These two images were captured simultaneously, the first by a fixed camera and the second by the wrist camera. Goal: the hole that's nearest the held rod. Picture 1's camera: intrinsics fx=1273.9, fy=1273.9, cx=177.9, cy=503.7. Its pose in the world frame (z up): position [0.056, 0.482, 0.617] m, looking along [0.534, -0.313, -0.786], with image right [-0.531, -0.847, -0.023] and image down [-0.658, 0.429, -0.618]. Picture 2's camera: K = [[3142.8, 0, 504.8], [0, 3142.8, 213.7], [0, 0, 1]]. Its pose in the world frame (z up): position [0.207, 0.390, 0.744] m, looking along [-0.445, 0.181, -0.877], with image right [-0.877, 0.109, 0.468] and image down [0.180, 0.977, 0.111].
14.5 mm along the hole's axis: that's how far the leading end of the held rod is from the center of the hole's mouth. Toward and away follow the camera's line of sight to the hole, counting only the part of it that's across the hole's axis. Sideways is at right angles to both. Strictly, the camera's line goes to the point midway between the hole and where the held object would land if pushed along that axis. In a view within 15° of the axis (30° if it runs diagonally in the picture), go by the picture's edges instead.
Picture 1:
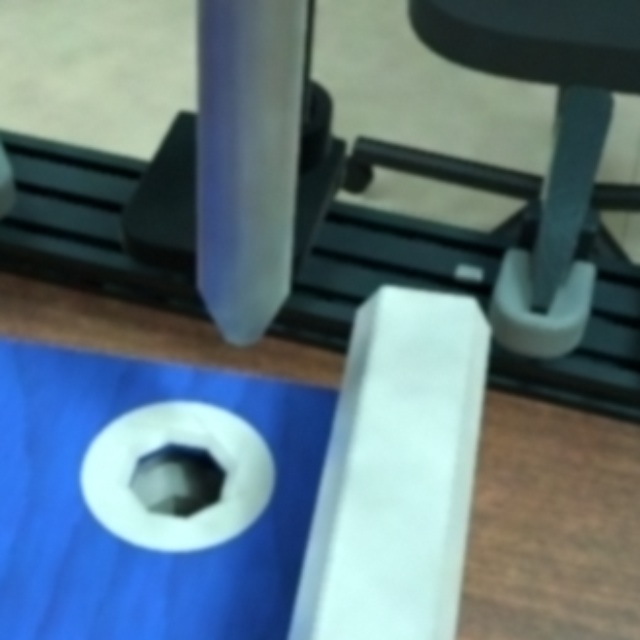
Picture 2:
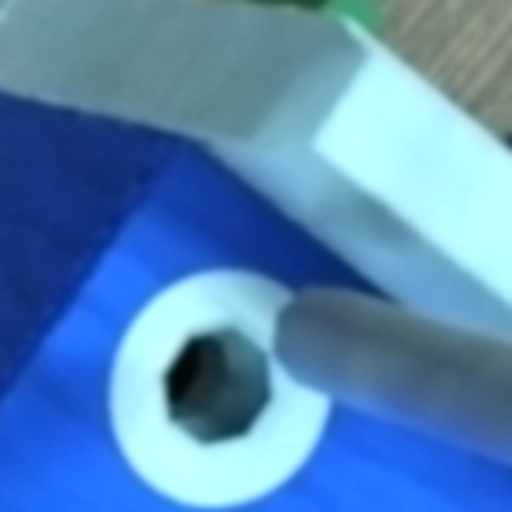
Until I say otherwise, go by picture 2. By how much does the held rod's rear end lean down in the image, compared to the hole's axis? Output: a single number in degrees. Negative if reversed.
0
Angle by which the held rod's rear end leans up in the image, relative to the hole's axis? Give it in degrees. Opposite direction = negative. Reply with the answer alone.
0
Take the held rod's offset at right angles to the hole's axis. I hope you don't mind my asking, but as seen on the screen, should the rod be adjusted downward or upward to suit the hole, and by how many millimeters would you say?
Downward, 5.9 mm
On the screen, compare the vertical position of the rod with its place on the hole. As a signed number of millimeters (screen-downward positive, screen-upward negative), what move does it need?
+5.9 mm
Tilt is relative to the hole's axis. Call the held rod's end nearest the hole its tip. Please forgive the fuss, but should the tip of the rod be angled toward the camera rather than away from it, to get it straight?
Yes
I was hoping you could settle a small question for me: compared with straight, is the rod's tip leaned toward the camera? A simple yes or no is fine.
No
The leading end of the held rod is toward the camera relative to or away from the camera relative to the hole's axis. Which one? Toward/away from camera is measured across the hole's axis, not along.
toward
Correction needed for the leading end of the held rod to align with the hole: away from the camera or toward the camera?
away
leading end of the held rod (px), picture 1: [242, 334]
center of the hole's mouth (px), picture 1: [178, 473]
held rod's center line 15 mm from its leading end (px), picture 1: [246, 189]
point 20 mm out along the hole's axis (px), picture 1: [172, 316]
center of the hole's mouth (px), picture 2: [223, 388]
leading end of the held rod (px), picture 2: [292, 328]
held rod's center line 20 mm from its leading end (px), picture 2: [407, 366]
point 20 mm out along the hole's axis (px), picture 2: [333, 433]
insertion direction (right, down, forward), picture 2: [-0.47, -0.11, 0.88]
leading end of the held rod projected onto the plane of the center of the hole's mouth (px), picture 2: [214, 301]
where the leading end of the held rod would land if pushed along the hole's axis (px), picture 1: [239, 444]
